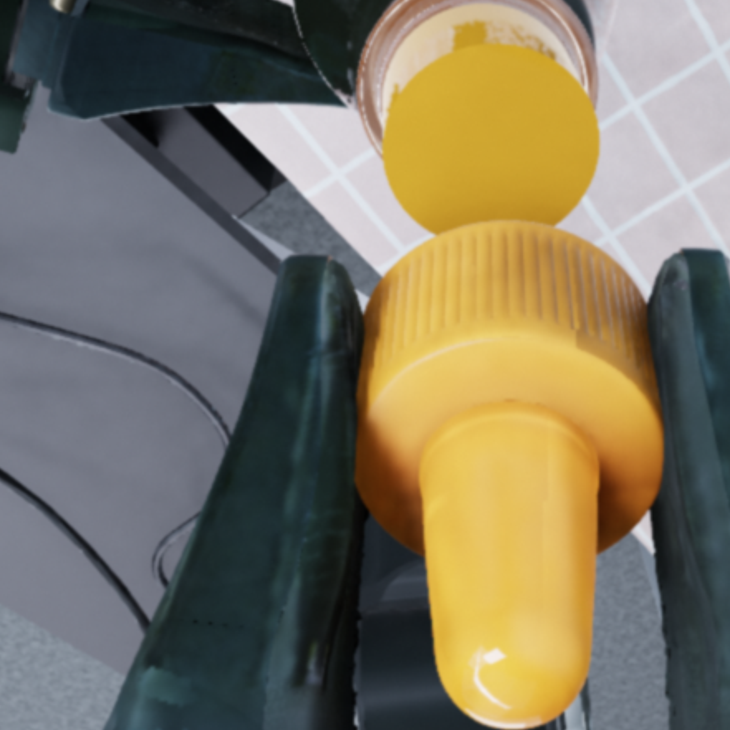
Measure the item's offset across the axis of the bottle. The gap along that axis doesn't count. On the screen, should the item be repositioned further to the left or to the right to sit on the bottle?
It should be repositioned further to the right.
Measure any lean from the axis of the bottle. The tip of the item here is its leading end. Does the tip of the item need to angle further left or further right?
Further left
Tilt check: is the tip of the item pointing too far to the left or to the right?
right
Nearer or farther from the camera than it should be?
farther
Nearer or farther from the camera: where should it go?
nearer
